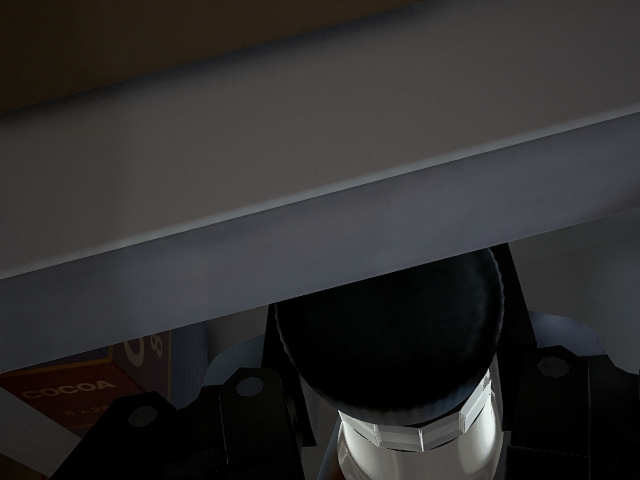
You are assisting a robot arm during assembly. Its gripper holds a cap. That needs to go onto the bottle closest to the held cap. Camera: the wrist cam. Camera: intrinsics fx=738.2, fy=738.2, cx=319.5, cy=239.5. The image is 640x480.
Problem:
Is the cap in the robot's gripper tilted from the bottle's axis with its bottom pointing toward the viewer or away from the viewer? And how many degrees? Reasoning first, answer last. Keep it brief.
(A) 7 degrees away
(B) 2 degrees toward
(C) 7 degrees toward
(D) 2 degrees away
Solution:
Bottom at (392,318)
10 mm back along its center line: (388,302)
If it were straight, that would be at (388,295)
The difference has a component of 6.6 px toward the viewer
At about 4.94 px/mm, that's 6.6 / 4.94 = 1.3 mm
Its top leans asin(1.3 / 10) = 7° that way, so its bottom points away from the viewer
Final answer: A

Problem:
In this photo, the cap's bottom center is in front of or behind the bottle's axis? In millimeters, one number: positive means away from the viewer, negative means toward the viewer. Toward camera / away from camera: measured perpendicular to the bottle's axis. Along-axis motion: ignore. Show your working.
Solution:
Bottom at (392,318), bottle at (405,349)
Gap along the axis ≈ 9.4 mm
Pushed straight on, it lands at (395,337)
Its miss has a component of 12.6 px away from the viewer
Scale that way ≈ 4.58 px/mm
Offset = 12.6 / 4.58 = 2.8 mm
Final answer: 2.8

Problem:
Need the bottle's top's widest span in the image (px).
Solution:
175 px

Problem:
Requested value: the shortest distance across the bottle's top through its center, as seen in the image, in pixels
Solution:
161 px

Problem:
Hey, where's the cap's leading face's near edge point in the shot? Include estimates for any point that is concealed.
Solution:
(408,425)

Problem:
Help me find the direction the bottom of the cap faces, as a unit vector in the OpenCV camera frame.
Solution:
[0.15, 0.39, 0.91]

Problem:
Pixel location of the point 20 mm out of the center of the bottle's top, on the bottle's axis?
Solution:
(400,306)

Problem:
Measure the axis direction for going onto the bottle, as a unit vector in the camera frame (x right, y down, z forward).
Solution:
[0.15, 0.51, 0.85]

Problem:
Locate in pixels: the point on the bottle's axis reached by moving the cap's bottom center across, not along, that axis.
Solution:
(403,330)
